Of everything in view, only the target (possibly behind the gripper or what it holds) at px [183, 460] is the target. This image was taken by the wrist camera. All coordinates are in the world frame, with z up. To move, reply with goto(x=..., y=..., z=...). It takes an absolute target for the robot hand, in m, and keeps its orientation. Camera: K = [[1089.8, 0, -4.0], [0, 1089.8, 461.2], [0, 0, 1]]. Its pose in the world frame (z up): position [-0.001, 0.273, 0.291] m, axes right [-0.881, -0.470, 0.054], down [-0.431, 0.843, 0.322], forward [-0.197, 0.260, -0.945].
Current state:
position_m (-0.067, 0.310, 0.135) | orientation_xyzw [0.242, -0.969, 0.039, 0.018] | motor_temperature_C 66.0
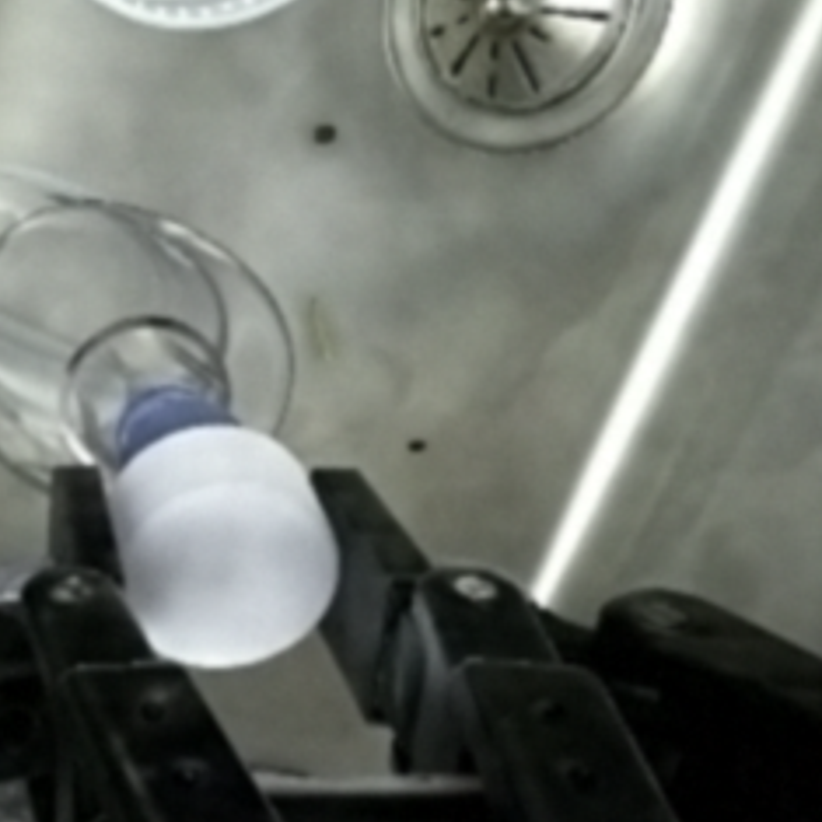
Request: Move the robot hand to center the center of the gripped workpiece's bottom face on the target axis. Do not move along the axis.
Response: goto(x=-0.061, y=0.305, z=0.135)
